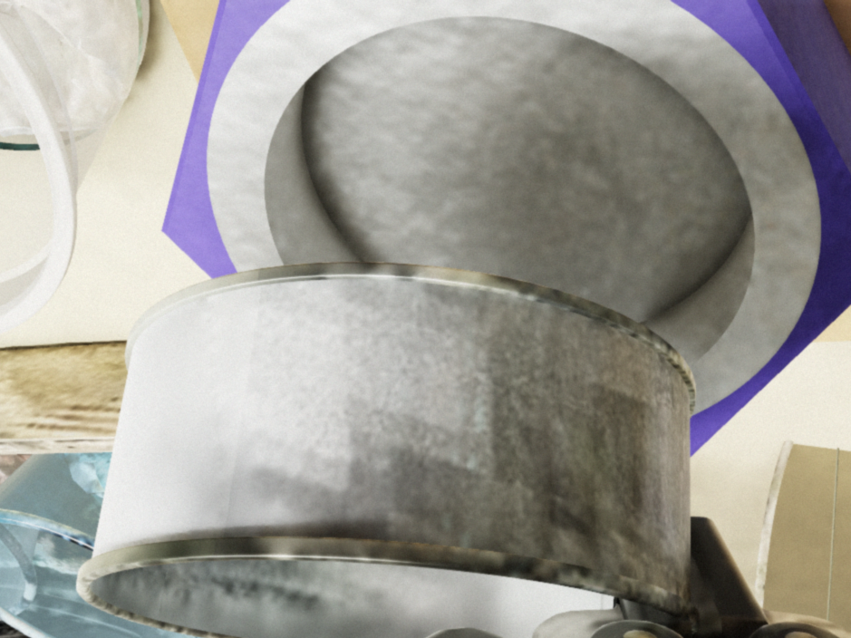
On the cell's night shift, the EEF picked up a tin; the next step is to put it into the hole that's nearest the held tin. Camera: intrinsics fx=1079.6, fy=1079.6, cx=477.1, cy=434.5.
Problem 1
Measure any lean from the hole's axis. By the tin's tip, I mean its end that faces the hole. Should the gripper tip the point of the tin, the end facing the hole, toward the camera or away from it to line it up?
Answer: Away from it
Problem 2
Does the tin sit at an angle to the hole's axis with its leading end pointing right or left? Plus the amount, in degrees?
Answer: left, 11°
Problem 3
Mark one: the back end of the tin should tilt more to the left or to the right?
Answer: left
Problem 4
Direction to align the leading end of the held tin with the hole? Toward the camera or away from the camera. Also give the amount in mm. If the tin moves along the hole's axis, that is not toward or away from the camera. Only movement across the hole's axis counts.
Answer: away, 0.6 mm
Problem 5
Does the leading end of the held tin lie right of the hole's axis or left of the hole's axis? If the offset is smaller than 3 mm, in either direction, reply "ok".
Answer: left
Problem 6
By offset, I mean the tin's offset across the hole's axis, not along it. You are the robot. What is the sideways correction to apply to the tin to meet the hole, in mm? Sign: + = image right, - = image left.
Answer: +6.8 mm
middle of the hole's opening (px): (501, 246)
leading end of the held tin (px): (414, 390)
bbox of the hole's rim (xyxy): [264, 16, 753, 410]
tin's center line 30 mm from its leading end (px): (396, 584)
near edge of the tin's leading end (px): (470, 265)
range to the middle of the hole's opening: 19.2 cm
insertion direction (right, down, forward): [0.20, -0.75, 0.63]
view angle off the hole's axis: 41°
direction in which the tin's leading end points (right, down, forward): [0.06, -0.94, 0.32]
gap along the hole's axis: 37.9 mm
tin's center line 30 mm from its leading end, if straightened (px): (362, 551)
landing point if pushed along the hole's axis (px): (464, 232)
